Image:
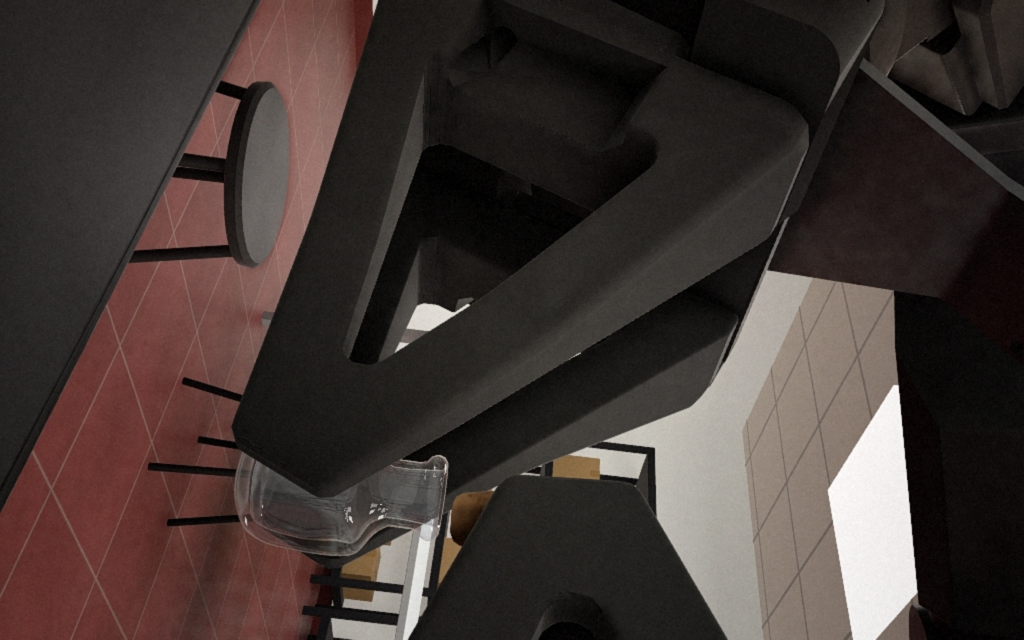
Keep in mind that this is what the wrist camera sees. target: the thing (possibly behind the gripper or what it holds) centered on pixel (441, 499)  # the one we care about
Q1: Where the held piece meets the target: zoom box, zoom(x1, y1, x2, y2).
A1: zoom(390, 440, 560, 610)
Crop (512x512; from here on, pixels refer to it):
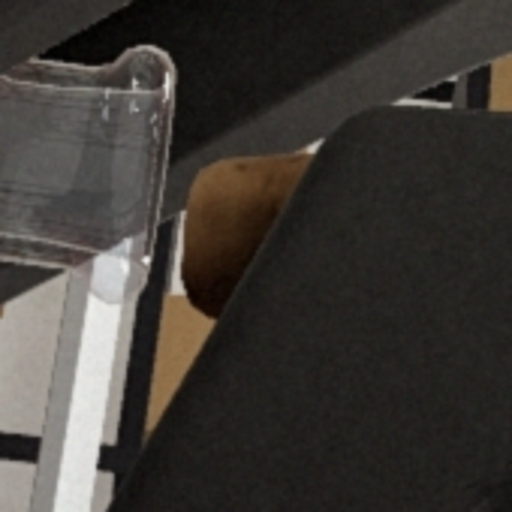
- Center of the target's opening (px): [156, 177]
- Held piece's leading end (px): [190, 234]
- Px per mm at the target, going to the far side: 0.9
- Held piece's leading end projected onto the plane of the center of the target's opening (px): [134, 227]
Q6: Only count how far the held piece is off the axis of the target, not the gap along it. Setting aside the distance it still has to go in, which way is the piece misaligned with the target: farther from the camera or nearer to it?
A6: Nearer
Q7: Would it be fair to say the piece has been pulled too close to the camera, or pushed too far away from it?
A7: pulled
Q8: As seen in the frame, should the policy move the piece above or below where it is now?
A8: Above
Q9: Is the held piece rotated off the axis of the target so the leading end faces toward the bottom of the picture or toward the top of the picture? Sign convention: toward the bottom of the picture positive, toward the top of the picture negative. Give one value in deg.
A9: 0.2
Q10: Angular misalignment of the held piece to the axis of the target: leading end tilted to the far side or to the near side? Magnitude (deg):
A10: 14.0° to the far side
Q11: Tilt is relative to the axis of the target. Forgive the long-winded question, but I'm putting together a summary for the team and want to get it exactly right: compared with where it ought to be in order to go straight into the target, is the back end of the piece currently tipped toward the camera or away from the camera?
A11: Toward
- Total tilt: 14.0°
